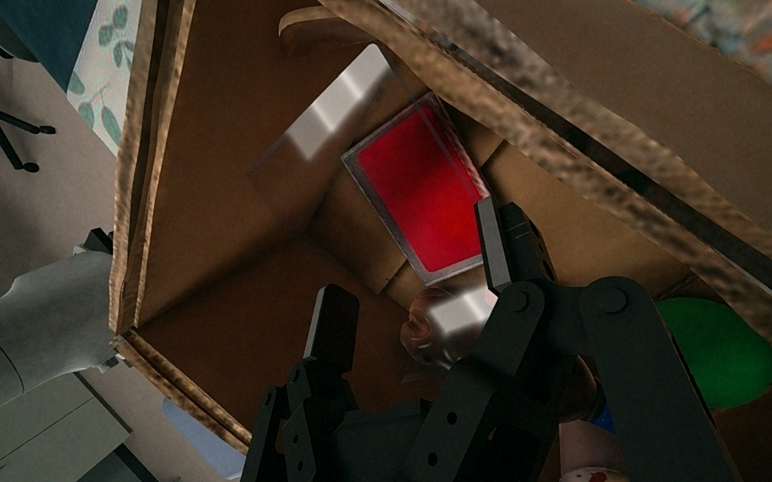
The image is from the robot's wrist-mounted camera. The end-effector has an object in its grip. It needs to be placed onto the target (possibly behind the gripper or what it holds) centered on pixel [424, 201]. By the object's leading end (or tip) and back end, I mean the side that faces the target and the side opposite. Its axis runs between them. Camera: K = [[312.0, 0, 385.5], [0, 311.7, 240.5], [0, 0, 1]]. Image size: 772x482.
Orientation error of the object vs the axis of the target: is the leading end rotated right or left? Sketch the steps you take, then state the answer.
Leading end at (388, 244)
10 mm back along its center line: (379, 253)
If it were straight, that would be at (380, 253)
The difference has a component of 1.5 px left
At about 2.32 px/mm, that's 1.5 / 2.32 = 0.6 mm
Its back end leans asin(0.6 / 10) = 3° that way, so its leading end points right
So: Right

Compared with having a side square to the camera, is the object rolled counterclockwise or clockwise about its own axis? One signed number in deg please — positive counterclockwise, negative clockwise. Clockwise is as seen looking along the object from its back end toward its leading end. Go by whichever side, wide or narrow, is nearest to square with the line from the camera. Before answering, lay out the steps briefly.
Across its leading end, its midline runs from (304, 117) to (466, 361)
Square to the camera, that would run from (289, 137) to (490, 352)
So it's rolled about 11° clockwise
So: -11

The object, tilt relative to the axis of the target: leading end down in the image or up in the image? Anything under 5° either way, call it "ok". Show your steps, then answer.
Leading end at (388, 244)
10 mm back along its center line: (379, 253)
If it were straight, that would be at (380, 253)
The difference has a component of 0.6 px down in the image
At about 2.25 px/mm, that's 0.6 / 2.25 = 0.3 mm
Its back end leans asin(0.3 / 10) = 2° that way, so its leading end points up in the image
So: ok

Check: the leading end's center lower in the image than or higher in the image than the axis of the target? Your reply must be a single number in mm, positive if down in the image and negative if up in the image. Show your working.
Leading end at (388, 244), target at (424, 201)
Gap along the axis ≈ 104.7 mm
Pushed straight on, it lands at (438, 192)
Its miss has a component of 10.6 px up in the image
Scale that way ≈ 1.34 px/mm
Offset = 10.6 / 1.34 = 7.9 mm
So: -7.9

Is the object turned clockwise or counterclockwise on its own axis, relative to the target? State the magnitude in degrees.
2° counterclockwise

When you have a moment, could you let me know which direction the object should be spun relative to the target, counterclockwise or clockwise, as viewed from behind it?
Clockwise
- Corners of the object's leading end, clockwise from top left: (377, 37), (564, 337), (397, 378), (253, 172)
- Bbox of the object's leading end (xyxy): [253, 37, 564, 378]
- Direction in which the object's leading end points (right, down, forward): [0.41, -0.37, 0.83]
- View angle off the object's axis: 33°
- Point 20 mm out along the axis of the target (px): (417, 208)
